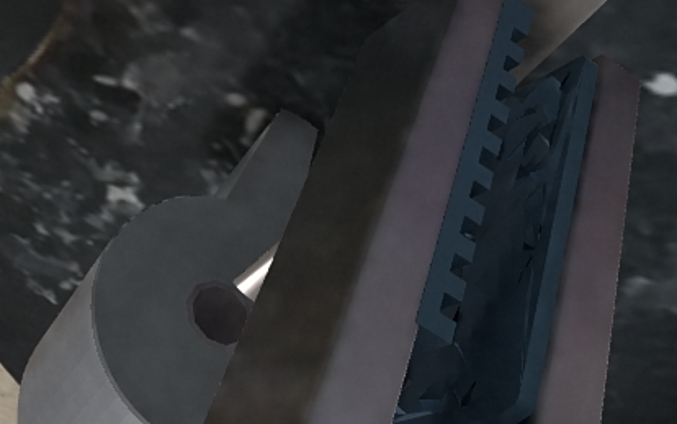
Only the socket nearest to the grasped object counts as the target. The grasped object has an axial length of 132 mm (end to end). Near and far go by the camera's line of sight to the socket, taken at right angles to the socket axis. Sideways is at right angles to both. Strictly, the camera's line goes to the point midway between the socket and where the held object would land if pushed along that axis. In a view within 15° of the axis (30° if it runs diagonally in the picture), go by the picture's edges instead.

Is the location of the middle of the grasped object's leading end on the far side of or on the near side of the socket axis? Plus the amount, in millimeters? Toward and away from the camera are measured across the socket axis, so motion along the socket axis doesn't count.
Near side, 8.9 mm

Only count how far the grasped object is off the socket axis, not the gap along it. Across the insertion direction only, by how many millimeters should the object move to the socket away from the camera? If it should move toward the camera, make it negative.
+8.9 mm

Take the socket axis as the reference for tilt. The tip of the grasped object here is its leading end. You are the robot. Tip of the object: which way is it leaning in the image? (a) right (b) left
b

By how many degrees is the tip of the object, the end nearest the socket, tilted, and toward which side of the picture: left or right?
2.3° to the left

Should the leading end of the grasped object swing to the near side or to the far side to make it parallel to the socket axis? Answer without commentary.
Far side

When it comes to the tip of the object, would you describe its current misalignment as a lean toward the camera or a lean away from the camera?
Toward
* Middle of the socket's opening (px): [220, 315]
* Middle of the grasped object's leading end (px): [248, 293]
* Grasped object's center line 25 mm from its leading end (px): [348, 196]
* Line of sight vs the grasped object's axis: 47.5°
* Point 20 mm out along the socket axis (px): [271, 260]
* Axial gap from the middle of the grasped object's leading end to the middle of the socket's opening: 22.5 mm
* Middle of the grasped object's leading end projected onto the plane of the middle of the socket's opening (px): [191, 354]
